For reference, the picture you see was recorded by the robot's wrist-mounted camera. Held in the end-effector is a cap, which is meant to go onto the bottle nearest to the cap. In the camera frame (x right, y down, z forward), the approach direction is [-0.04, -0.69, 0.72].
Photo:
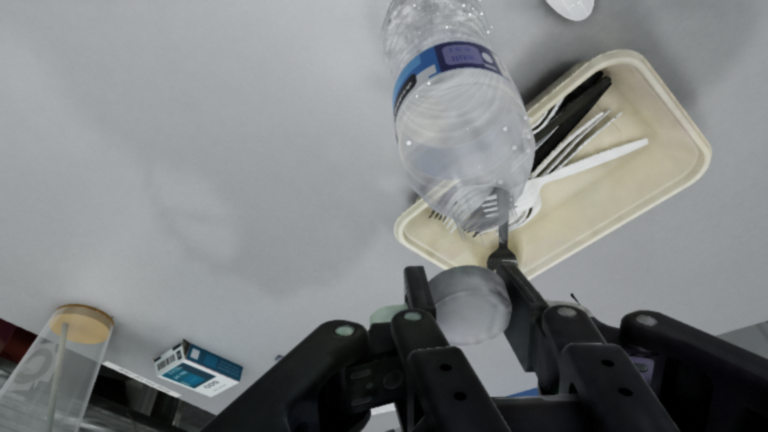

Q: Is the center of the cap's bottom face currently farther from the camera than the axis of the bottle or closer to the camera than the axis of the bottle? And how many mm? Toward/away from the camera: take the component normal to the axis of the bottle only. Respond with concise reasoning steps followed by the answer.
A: Leading end at (463, 293), bottle at (488, 225)
Gap along the axis ≈ 25.0 mm
Pushed straight on, it lands at (452, 241)
Its miss has a component of 7.4 px farther from the camera
Scale that way ≈ 1.75 px/mm
Offset = 7.4 / 1.75 = 4.2 mm
=> farther, 4.2 mm
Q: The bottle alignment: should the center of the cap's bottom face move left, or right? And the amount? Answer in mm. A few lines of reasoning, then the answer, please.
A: Leading end at (463, 293), bottle at (488, 225)
Gap along the axis ≈ 25.0 mm
Pushed straight on, it lands at (452, 241)
Its miss has a component of 38.3 px left
Scale that way ≈ 2.62 px/mm
Offset = 38.3 / 2.62 = 14.6 mm
=> right, 14.6 mm
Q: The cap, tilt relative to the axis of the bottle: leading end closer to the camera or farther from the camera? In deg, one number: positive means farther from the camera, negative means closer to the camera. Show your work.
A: Leading end at (463, 293)
10 mm back along its center line: (468, 316)
If it were straight, that would be at (467, 317)
The difference has a component of 1.4 px closer to the camera
At about 1.66 px/mm, that's 1.4 / 1.66 = 0.8 mm
Its tail end leans asin(0.8 / 10) = 5° that way, so its leading end points farther from the camera
=> 5
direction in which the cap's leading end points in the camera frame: [-0.04, -0.63, 0.78]
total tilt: 5°
